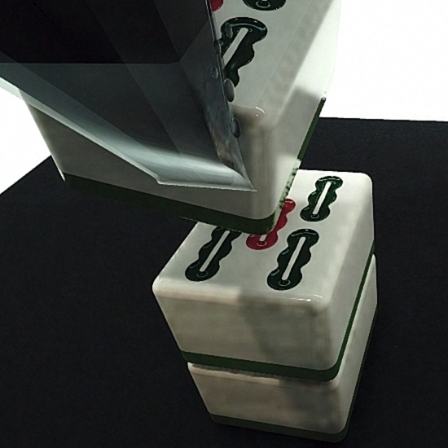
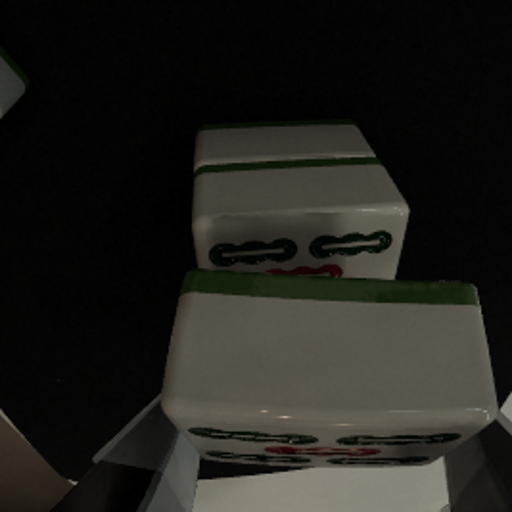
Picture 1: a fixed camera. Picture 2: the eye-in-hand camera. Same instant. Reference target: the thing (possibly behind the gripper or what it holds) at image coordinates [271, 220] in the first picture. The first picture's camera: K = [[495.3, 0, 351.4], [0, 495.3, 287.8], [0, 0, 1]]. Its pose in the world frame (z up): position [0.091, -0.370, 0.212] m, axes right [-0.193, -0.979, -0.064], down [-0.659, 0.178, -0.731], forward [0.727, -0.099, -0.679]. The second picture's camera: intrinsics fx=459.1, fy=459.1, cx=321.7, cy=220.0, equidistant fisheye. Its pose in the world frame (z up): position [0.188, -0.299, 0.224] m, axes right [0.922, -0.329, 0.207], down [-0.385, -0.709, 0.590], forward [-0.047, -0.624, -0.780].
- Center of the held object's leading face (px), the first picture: [217, 126]
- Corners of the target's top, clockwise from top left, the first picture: [239, 162], [373, 171], [319, 305], [143, 283]
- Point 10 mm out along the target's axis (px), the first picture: [262, 176]
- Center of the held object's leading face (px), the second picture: [325, 326]
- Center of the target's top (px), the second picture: [304, 276]
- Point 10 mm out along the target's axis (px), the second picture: [313, 311]
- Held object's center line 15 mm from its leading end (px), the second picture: [324, 410]
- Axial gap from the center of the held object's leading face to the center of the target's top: 20 mm
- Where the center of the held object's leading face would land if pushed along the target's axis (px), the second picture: [304, 252]
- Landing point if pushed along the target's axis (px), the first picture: [241, 218]

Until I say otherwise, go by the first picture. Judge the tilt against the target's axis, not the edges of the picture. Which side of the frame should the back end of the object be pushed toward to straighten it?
Left

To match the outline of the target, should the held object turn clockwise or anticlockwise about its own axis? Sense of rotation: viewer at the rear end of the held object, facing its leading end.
Clockwise

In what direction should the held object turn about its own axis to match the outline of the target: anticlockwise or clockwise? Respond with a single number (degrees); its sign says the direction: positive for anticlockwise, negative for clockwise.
-1.8

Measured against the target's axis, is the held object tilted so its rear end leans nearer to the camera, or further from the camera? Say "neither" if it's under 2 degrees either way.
Nearer

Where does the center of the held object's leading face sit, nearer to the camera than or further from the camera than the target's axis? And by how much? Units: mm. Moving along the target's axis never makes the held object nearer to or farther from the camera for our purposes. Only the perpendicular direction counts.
Further, 3 mm

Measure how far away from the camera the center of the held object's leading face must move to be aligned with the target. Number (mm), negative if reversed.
-3
